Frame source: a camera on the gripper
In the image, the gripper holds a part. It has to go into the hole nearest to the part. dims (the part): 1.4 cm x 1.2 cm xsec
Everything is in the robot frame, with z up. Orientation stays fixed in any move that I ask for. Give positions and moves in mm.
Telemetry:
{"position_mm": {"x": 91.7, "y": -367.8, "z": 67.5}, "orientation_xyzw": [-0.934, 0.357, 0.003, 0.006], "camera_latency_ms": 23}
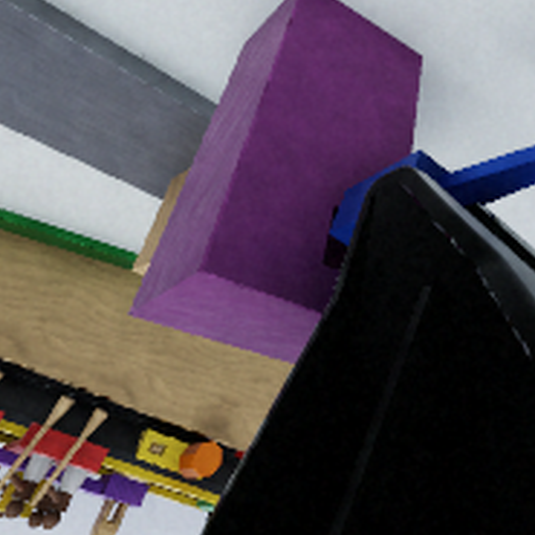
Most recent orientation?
[-0.934, 0.357, 0.003, 0.006]
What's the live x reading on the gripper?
91.7 mm
